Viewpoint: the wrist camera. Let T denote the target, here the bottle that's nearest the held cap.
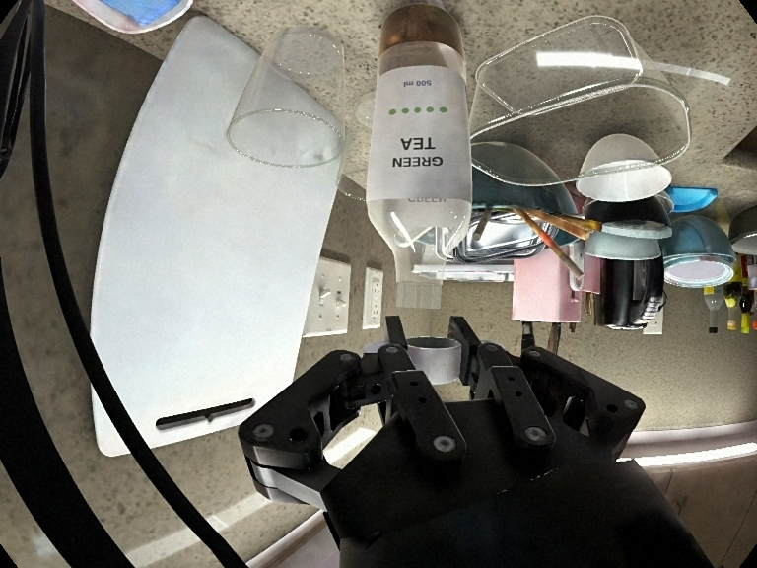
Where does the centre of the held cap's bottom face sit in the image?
(431, 342)
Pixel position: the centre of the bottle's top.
(417, 307)
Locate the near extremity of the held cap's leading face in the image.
(431, 349)
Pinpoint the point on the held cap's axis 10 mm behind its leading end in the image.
(429, 362)
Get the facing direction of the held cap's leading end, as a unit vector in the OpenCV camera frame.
[0.03, -1.00, -0.02]
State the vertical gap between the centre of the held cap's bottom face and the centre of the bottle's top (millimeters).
16
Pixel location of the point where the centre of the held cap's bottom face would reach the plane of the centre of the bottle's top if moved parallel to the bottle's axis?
(433, 308)
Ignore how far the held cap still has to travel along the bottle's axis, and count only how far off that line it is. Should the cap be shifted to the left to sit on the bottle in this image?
Yes
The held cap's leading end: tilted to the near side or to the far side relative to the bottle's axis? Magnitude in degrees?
5 degrees to the near side
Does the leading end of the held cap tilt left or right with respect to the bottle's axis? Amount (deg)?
1 degree left
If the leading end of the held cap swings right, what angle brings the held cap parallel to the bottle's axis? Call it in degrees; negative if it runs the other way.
+1
